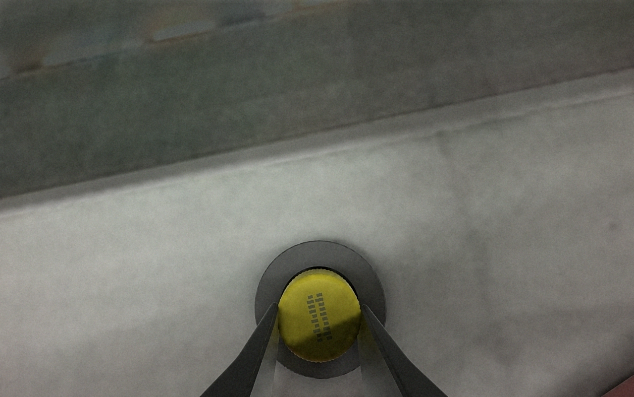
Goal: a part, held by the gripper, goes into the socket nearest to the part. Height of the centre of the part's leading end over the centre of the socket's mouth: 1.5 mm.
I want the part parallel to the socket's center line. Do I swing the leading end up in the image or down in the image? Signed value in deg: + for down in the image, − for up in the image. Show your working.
Leading end at (318, 306)
10 mm back along its center line: (318, 312)
If it were straight, that would be at (316, 312)
The difference has a component of 0.1 px down in the image
At about 2.67 px/mm, that's 0.1 / 2.67 = 0.0 mm
Its tail end leans asin(0.0 / 10) = 0° that way
=> 0
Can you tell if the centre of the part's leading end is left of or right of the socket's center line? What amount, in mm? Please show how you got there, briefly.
Leading end at (318, 306), socket at (319, 307)
Gap along the axis ≈ 1.5 mm
Pushed straight in, it lands at (318, 306)
Its miss has a component of 0.2 px left
Scale that way ≈ 2.32 px/mm
Offset = 0.2 / 2.32 = 0.1 mm
=> 0.1 mm left
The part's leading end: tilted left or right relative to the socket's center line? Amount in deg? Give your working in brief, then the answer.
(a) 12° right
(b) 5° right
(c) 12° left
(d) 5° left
Leading end at (318, 306)
10 mm back along its center line: (318, 312)
If it were straight, that would be at (316, 312)
The difference has a component of 2.2 px right
At about 2.54 px/mm, that's 2.2 / 2.54 = 0.9 mm
Its tail end leans asin(0.9 / 10) = 5° that way, so its leading end points left
=> d
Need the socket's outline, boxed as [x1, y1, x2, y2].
[279, 266, 359, 350]
